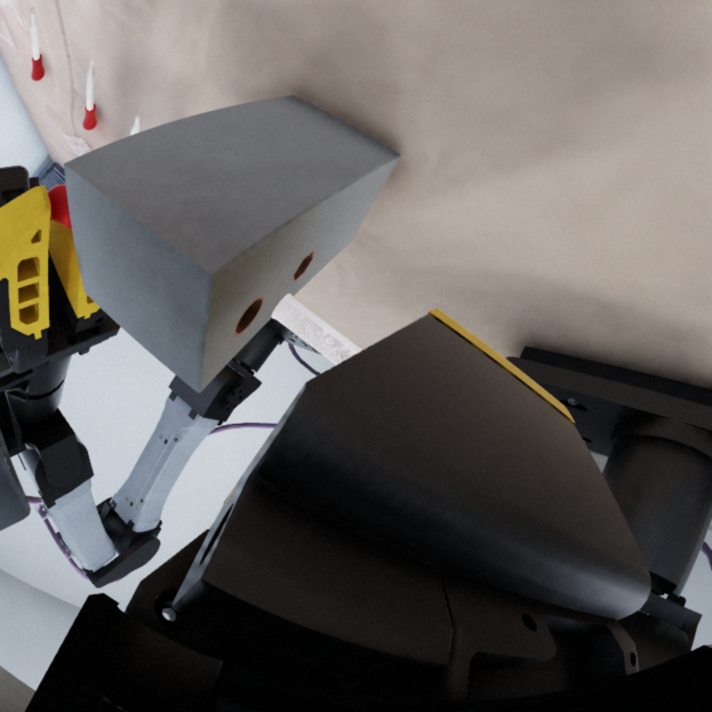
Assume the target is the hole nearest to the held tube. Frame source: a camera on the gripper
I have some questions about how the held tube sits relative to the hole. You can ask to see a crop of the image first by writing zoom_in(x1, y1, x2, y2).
zoom_in(220, 220, 390, 390)
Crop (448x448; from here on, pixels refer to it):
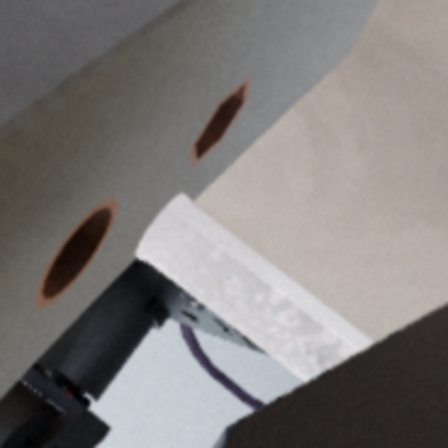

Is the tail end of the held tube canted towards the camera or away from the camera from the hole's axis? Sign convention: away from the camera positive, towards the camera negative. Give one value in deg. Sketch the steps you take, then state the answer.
If it were straight, the held tube would be seen about 78° from end-on
It's seen about 79° from end-on
Its tail end leans 79 - 78 = 1° away from the camera, so its leading end points towards the camera
=> 1

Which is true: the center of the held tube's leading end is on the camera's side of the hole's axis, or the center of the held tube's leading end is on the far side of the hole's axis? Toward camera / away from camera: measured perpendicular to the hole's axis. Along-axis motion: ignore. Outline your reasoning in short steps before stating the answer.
Leading end at (160, 224), hole at (77, 253)
Gap along the axis ≈ 6.1 mm
Pushed straight in, it lands at (109, 188)
Its miss has a component of 11.9 px towards the camera
Scale that way ≈ 2.76 px/mm
Offset = 11.9 / 2.76 = 4.3 mm
=> Camera's side

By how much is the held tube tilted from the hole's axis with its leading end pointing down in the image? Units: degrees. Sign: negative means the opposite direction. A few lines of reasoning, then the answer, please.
Leading end at (160, 224)
20 mm back along its center line: (330, 355)
If it were straight, that would be at (334, 349)
The difference has a component of 6.5 px down in the image
At about 10.86 px/mm, that's 6.5 / 10.86 = 0.6 mm
Its tail end leans asin(0.6 / 20) = 2° that way, so its leading end points up in the image
=> -2

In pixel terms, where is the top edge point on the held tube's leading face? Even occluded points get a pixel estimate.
(184, 193)

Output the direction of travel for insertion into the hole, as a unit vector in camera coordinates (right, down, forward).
[-0.81, -0.58, -0.04]

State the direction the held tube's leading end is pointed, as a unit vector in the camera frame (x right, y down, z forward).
[-0.79, -0.61, -0.07]

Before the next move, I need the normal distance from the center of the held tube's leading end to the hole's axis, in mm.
8.1
